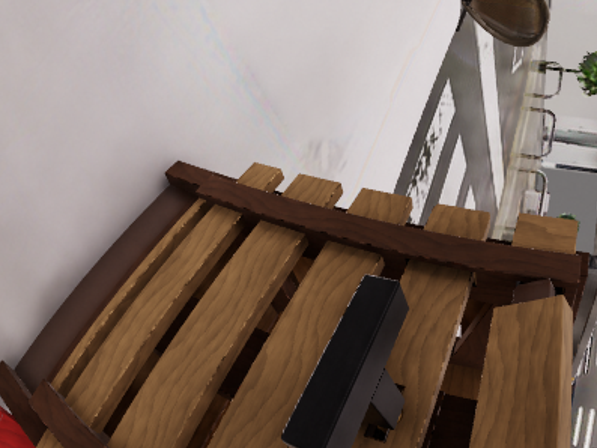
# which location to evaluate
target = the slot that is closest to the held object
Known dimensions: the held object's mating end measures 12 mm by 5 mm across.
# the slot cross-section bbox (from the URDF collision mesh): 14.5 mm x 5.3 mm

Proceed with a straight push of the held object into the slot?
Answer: No. Swing the held object's rear end 4° left and 5° to the far side, pivoting on its leading end. Roll it 26° clockwise, as seen from its rear end. Shift the held object 2 mm right and 4 mm to the far side. Then push it straight in.
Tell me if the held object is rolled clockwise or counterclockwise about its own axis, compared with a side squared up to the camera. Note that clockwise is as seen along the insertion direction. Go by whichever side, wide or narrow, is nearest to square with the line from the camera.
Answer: counterclockwise
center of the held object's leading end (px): (535, 284)
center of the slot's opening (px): (540, 290)
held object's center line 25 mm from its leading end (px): (529, 350)
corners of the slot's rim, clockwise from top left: (518, 282), (563, 288), (561, 298), (517, 292)
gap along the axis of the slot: 1 mm
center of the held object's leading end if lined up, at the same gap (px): (539, 293)
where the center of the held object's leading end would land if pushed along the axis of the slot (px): (535, 282)
